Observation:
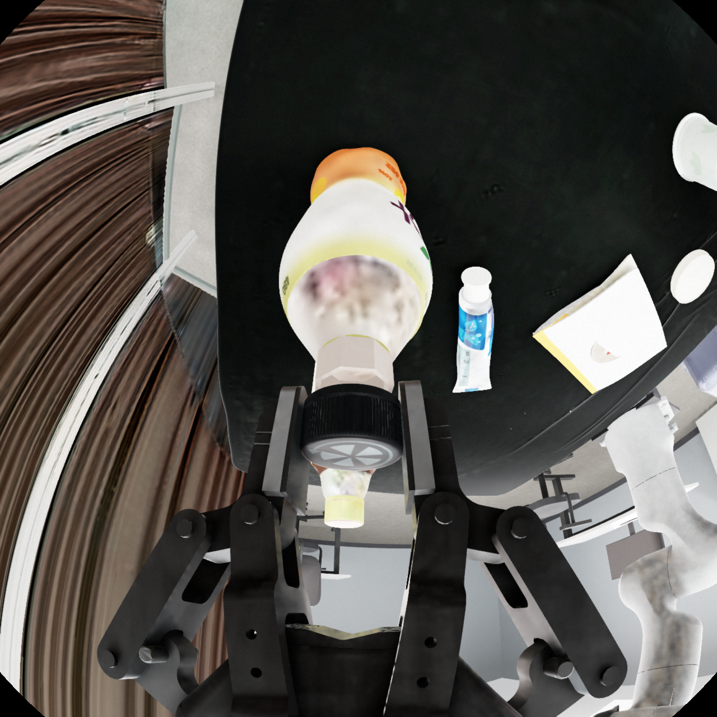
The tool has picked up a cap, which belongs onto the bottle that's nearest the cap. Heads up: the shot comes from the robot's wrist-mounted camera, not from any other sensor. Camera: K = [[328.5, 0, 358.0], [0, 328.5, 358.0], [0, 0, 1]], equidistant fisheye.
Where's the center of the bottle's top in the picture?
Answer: (353, 392)
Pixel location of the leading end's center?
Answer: (352, 409)
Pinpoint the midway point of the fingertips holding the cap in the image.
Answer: (352, 415)
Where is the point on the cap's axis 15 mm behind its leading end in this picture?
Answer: (351, 452)
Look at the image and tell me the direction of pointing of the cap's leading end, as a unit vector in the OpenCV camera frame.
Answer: [0.01, -0.80, 0.61]
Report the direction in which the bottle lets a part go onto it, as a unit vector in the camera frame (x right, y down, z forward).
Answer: [0.01, -0.75, 0.66]
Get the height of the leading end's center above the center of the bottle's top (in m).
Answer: 0.0026 m
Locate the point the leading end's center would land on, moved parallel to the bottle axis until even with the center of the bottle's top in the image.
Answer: (352, 403)
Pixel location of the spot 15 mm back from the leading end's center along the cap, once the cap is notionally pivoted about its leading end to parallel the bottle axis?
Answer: (351, 451)
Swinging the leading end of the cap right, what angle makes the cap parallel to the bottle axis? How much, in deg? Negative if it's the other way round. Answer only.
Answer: 0
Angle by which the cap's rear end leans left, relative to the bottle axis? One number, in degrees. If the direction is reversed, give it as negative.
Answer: 0
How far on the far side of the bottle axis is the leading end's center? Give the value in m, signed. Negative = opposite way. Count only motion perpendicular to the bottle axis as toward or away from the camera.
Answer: 0.0061
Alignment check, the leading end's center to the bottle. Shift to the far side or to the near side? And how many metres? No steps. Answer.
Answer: Near side, 0.0061 m
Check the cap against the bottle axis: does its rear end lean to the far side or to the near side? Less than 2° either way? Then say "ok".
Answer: Far side
